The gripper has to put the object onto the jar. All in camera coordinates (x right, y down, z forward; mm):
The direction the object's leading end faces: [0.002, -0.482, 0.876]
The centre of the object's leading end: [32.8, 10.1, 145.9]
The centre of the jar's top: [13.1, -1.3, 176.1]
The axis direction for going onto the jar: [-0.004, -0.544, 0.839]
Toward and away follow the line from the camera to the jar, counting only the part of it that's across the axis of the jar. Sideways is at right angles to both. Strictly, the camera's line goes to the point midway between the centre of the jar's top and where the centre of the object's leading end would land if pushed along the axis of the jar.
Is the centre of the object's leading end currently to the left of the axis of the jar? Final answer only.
No
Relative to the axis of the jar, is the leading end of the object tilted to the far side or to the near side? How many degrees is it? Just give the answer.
4° to the far side
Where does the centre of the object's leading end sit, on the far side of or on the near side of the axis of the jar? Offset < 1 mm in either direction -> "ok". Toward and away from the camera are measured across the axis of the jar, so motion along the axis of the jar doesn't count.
Near side
